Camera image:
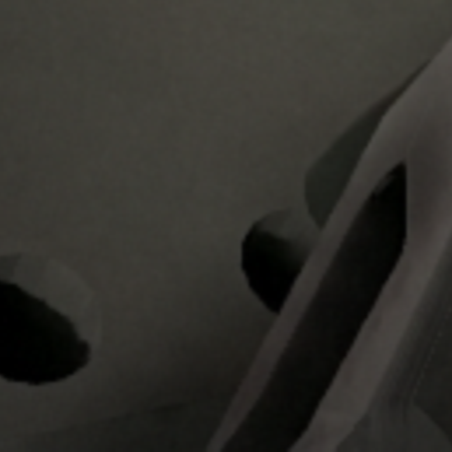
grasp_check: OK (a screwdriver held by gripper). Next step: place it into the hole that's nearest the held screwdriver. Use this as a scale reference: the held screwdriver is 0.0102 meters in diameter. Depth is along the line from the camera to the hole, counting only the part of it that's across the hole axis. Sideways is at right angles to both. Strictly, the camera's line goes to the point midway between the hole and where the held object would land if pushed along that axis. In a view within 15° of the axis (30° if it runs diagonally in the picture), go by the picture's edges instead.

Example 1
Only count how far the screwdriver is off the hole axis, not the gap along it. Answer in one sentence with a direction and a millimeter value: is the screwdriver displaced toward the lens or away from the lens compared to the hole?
It is displaced 1.9 mm toward the lens.

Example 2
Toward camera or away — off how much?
1.9 mm toward the camera.

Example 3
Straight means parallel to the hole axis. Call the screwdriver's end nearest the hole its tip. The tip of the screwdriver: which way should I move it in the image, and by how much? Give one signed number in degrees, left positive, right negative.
-12°
